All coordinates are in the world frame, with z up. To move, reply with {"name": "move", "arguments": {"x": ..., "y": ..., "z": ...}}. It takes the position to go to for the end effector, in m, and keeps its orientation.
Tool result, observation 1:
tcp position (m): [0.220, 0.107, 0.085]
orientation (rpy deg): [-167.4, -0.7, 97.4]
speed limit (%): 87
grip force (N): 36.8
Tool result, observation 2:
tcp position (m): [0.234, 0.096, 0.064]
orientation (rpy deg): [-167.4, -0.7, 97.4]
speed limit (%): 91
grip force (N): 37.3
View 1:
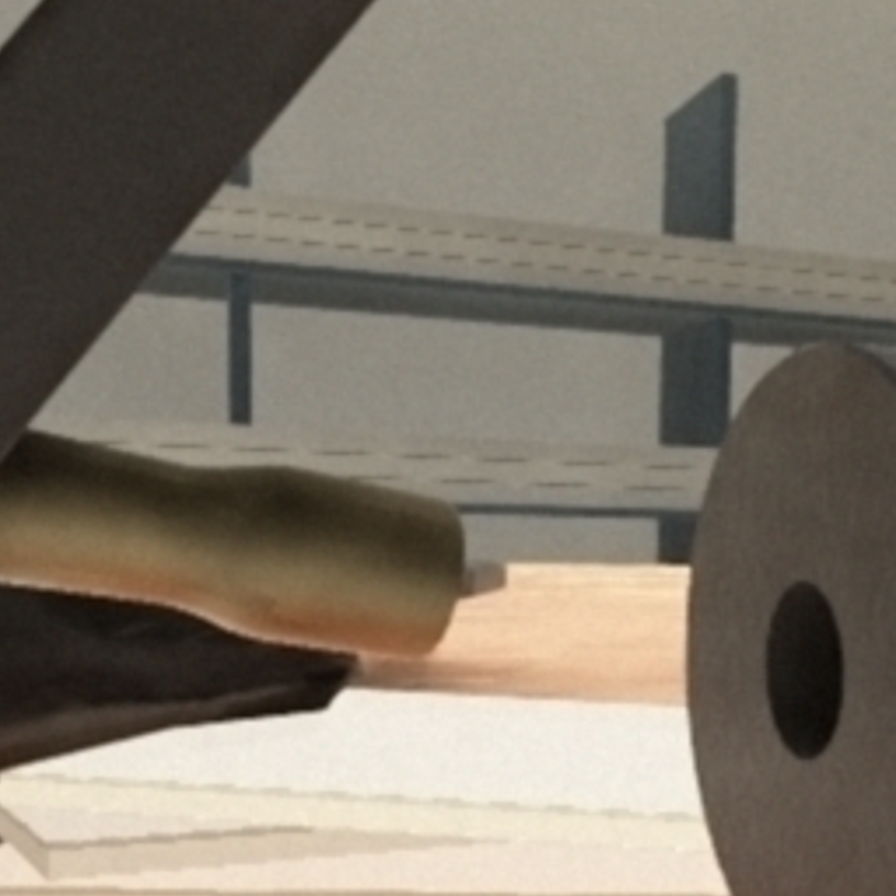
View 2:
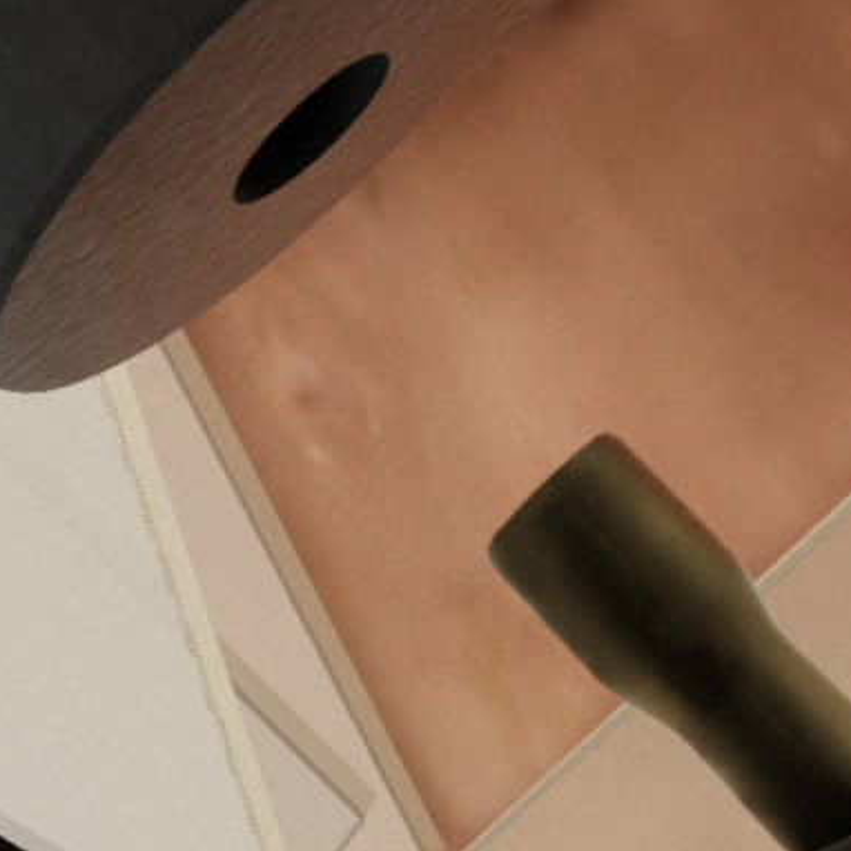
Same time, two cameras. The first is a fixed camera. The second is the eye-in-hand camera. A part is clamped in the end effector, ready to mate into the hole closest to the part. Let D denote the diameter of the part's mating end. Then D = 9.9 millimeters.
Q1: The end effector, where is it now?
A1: [0.234, 0.096, 0.064]
